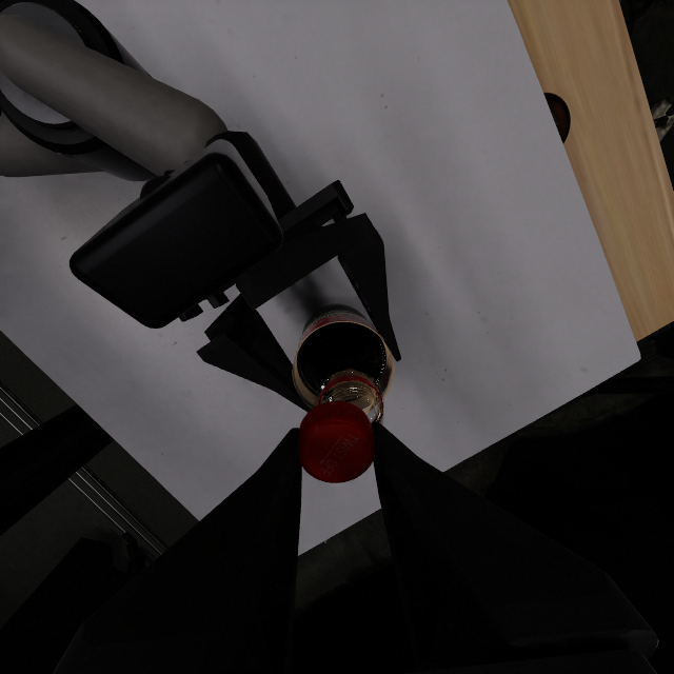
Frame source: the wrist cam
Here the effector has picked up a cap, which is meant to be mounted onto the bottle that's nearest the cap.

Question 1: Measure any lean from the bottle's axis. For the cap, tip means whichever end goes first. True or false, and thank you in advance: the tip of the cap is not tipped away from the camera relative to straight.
True
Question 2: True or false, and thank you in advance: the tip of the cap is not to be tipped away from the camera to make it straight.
False
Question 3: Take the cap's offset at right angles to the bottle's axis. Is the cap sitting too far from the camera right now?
Yes
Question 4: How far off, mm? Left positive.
7.6 mm
